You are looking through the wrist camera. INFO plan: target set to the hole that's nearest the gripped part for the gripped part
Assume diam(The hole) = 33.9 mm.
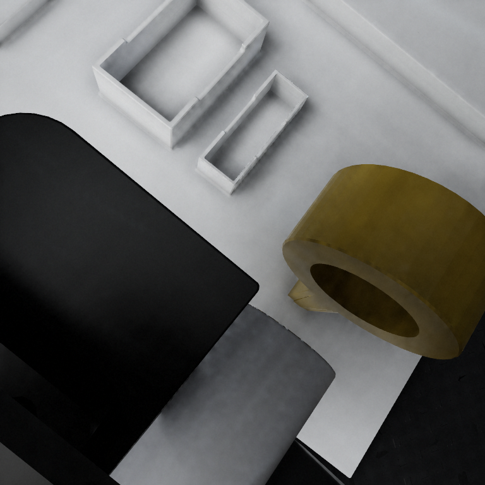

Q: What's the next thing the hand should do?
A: Shift the gripped part 11.6 mm to the right and 2.4 mm further from the camera. Then guide it straight in.
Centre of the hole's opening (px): (360, 300)
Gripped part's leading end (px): (285, 335)
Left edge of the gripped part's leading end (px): (237, 300)
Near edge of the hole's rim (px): (374, 286)
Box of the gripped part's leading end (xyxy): [238, 298, 338, 373]
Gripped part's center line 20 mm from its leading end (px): (241, 397)
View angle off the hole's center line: 73 deg
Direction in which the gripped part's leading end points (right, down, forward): [0.60, -0.76, 0.24]
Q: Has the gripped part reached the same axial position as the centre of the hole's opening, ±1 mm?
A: No
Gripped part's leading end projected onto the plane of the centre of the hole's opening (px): (326, 275)
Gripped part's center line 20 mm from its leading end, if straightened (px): (242, 398)
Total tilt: 1 deg
